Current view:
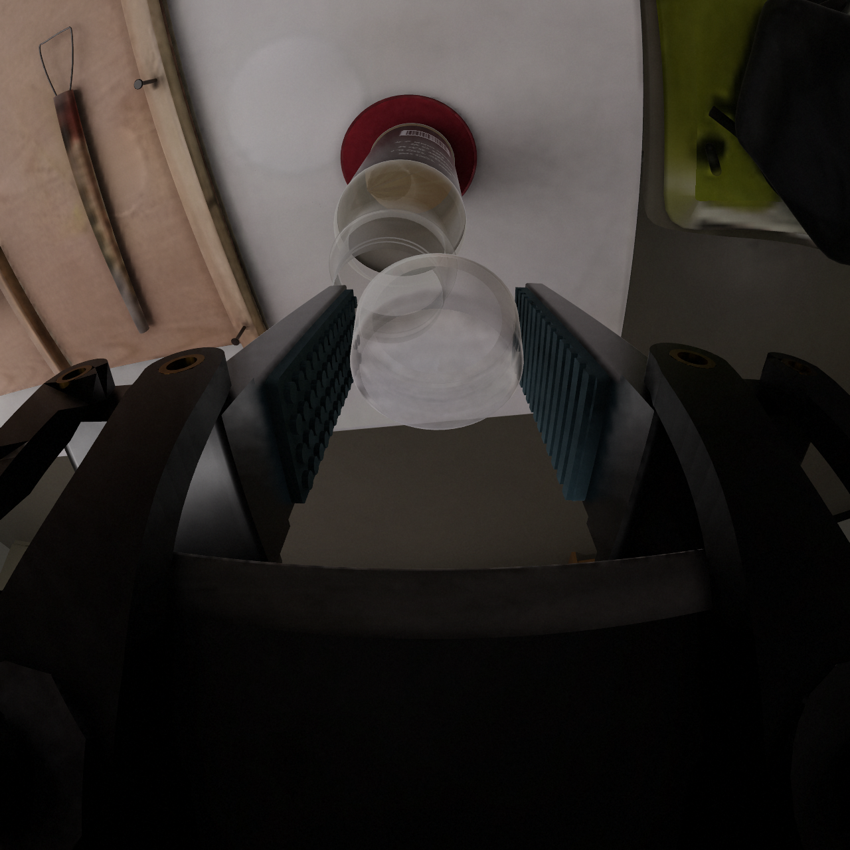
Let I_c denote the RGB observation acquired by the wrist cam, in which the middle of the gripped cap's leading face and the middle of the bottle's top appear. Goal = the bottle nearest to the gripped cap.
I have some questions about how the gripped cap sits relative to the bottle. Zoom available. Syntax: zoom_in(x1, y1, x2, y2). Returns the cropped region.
zoom_in(230, 70, 620, 460)
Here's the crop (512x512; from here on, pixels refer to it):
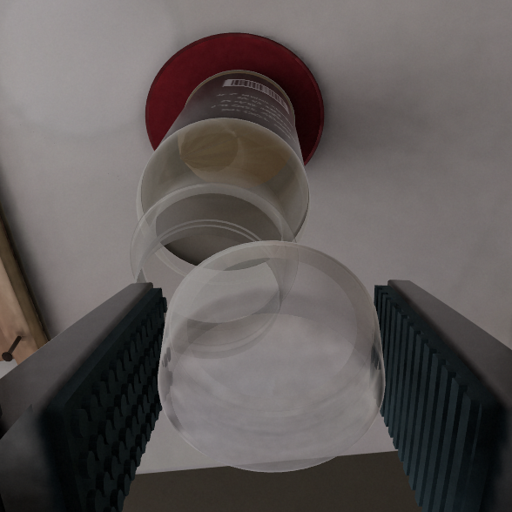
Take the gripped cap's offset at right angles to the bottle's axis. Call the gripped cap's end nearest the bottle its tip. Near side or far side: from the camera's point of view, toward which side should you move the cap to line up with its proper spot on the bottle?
Far side
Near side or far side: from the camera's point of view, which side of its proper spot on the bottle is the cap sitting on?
Near side
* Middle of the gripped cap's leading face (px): [271, 333]
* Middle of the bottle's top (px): [207, 294]
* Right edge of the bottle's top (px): [283, 299]
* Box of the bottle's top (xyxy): [134, 227, 281, 353]
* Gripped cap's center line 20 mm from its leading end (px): [271, 398]
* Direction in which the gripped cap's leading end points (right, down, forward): [0.03, -0.74, 0.67]
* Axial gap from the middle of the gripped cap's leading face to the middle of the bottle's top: 16.2 mm
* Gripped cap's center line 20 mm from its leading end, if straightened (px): [273, 398]
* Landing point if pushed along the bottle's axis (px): [271, 293]
